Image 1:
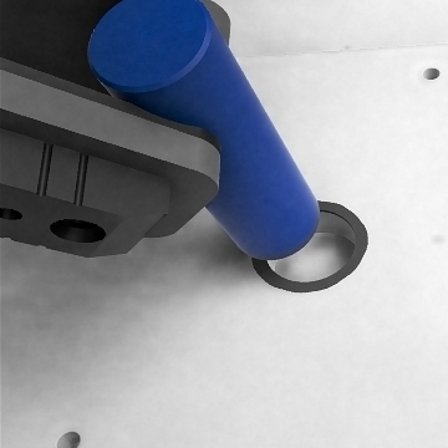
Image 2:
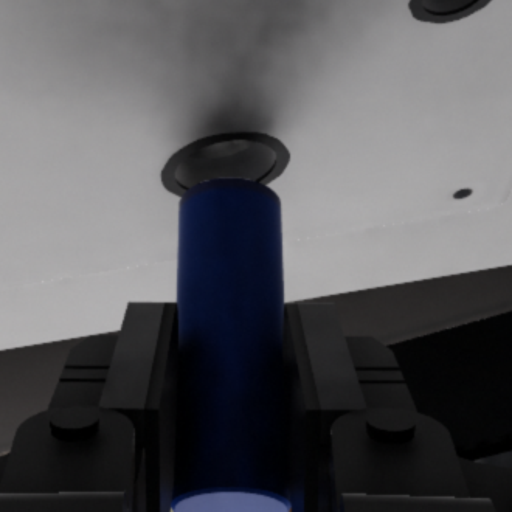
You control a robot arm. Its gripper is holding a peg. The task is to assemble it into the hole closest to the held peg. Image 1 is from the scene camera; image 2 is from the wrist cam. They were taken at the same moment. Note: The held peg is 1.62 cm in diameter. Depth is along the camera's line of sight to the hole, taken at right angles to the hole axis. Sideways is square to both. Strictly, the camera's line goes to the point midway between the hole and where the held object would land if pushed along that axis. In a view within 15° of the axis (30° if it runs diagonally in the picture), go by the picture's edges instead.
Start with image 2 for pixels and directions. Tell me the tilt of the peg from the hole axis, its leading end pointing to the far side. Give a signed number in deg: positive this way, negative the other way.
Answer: 5
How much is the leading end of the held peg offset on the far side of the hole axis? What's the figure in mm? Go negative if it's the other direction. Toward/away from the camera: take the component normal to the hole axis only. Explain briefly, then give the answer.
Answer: Image 2: leading end at (229,203), hole at (225,168)
Image 1: leading end at (276,220), hole at (310,244)
Let g be the gap along the axis, d the offset away from image 2's camera, and s the offset to the right in image 2
s ≈ -0.6 mm
In image 2 it looks 5.6 mm out along the axis: 0.87 g + 0.49 d = 5.6
In image 1 it looks -4.3 mm across the axis (right is positive): 0.98 d + 0.21 s = -4.3
Solving: g = 8.8 mm, d = -4.3 mm
So: -4.3
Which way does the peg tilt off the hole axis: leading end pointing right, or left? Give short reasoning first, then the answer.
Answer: Leading end at (229,203)
30 mm back along its center line: (230,379)
If it were straight, that would be at (267,382)
The difference has a component of 35.5 px left
At about 6.91 px/mm, that's 35.5 / 6.91 = 5.1 mm
Its back end leans asin(5.1 / 30) = 10° that way, so its leading end points right
So: Right
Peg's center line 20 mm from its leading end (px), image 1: (234,160)
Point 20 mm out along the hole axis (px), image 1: (285,173)
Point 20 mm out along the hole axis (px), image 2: (248,276)
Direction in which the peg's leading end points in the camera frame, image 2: [0.01, -0.84, 0.54]
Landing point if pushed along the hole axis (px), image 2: (219,156)
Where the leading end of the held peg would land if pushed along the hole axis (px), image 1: (287,250)
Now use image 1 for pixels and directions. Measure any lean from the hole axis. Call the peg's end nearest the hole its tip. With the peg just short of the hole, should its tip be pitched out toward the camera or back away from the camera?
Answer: Out toward the camera
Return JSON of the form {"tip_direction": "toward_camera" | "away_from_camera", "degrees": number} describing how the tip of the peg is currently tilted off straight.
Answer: {"tip_direction": "away_from_camera", "degrees": 8}
